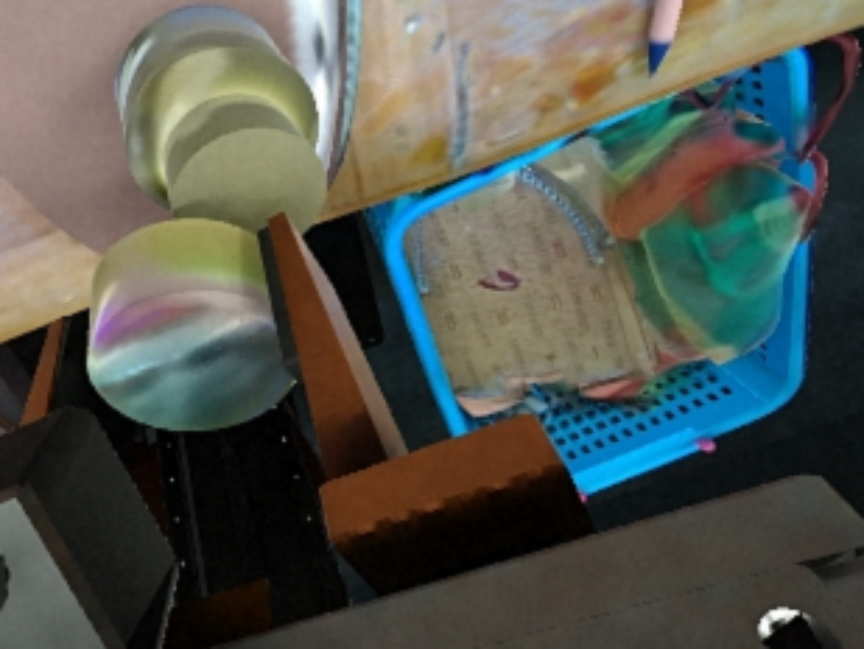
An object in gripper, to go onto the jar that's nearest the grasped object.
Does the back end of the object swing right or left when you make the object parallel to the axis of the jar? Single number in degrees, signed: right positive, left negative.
6

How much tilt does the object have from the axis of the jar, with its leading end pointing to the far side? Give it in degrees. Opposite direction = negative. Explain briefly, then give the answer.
If it were straight, the object would be seen about 41° from end-on
It's seen about 48° from end-on
Its back end leans 48 - 41 = 7° to the far side, so its leading end points to the near side
=> -7

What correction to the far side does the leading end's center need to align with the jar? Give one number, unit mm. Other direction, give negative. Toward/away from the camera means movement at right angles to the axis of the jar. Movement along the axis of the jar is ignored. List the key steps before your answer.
Leading end at (190, 293), jar at (250, 197)
Gap along the axis ≈ 8.1 mm
Pushed straight on, it lands at (185, 272)
Its miss has a component of 51.7 px to the far side
Scale that way ≈ 3.25 px/mm
Offset = 51.7 / 3.25 = 15.9 mm
=> -15.9

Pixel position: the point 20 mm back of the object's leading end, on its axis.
(196, 363)
